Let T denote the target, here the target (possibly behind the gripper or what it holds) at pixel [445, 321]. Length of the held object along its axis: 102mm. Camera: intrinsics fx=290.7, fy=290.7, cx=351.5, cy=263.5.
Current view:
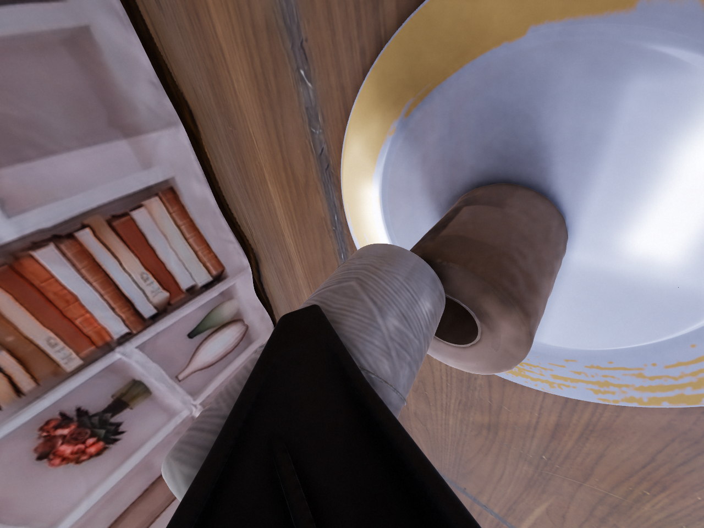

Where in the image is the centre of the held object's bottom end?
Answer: (395, 284)

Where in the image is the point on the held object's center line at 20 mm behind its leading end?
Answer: (376, 312)

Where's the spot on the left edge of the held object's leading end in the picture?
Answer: (354, 257)

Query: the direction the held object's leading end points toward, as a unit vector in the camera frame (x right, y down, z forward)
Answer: [0.52, -0.57, 0.64]

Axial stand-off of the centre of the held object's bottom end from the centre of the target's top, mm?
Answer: 6.5 mm

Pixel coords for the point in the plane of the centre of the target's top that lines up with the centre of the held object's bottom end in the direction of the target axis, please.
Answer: (402, 276)

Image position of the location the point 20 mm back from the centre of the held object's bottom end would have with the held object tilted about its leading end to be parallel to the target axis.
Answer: (371, 311)

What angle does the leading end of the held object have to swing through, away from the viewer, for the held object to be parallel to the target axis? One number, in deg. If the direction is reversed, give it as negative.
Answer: -3

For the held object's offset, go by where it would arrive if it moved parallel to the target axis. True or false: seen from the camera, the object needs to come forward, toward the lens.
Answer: False

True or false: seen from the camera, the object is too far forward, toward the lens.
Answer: True

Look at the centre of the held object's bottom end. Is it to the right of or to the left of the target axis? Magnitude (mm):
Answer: 28.7 mm left

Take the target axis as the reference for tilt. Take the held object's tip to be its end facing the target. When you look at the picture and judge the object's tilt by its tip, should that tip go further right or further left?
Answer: The tip should go further right.
